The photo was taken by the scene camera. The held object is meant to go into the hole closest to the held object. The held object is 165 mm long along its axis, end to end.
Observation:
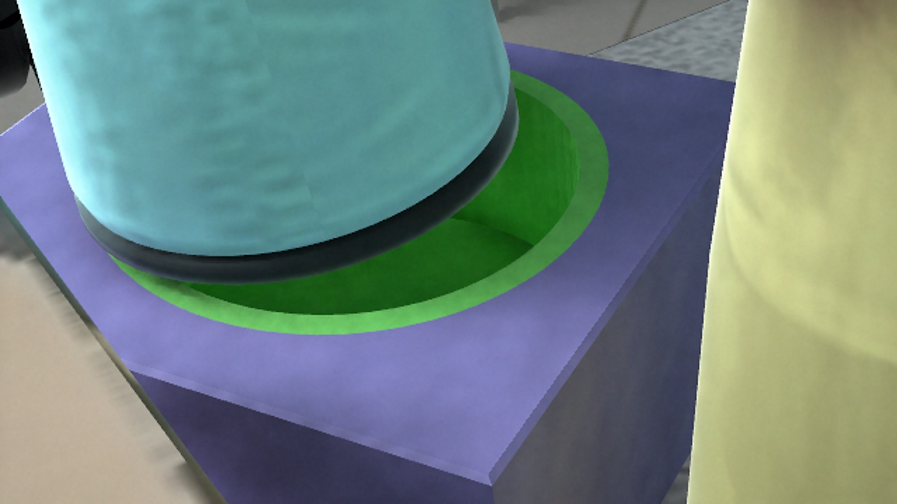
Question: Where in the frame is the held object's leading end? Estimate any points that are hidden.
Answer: (292, 153)
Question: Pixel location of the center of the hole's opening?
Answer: (343, 173)
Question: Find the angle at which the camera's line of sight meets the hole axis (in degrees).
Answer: 58
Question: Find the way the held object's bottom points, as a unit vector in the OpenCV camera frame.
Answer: [0.21, 0.80, 0.56]
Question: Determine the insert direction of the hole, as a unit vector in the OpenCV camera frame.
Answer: [0.10, 0.80, 0.59]
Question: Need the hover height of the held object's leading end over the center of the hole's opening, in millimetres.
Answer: 4.1
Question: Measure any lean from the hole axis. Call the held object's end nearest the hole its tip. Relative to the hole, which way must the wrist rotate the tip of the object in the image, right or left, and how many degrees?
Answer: Left, 6 degrees
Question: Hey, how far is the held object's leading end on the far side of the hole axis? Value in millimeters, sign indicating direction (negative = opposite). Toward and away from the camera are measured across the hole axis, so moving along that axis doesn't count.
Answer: 1.8
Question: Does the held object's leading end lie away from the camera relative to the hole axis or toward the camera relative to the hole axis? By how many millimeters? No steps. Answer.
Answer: 1.8 mm away
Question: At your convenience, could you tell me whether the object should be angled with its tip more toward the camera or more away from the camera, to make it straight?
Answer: Away
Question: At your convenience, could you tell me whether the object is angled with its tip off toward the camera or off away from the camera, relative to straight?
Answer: Toward
